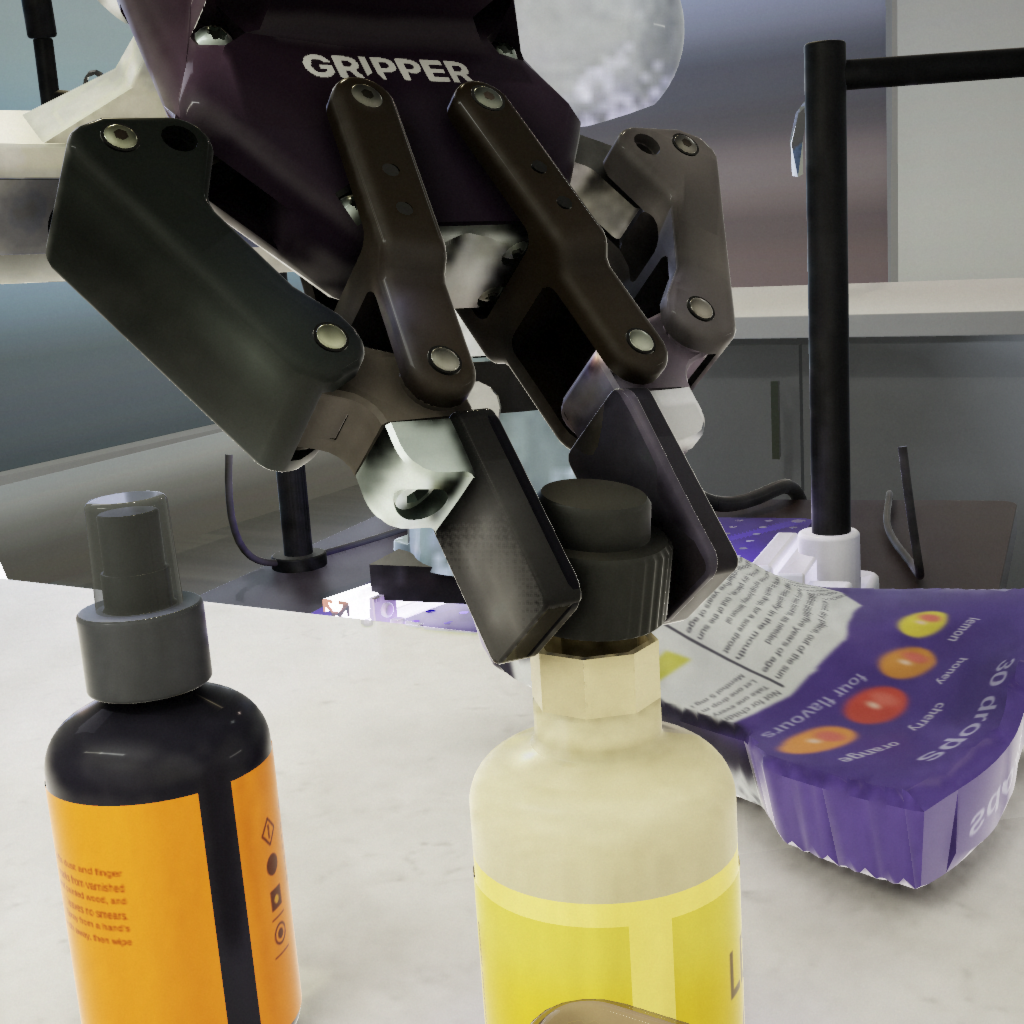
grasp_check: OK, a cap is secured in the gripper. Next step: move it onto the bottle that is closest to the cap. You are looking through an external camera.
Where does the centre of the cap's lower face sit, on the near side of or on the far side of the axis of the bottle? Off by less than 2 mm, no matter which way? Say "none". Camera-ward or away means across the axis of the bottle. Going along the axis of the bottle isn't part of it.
none
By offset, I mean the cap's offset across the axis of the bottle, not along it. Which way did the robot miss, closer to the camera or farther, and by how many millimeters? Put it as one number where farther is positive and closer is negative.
-1.5 mm
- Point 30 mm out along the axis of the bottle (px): x=584, y=466
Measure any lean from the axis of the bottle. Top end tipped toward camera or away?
toward
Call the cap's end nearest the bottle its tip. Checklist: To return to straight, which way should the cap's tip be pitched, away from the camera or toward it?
The tip should be pitched 6° toward the camera.
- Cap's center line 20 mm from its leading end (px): x=594, y=497
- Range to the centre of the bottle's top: 23.3 cm
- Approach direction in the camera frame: [0.06, 0.98, 0.20]
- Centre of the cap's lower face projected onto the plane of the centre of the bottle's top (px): x=587, y=642
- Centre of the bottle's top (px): x=592, y=639
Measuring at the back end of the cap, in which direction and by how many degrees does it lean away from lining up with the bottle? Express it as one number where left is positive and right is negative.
-7°
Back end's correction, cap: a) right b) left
b
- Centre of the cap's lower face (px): x=585, y=610
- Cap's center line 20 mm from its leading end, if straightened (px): x=579, y=494
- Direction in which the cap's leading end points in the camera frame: [-0.05, 0.95, 0.30]
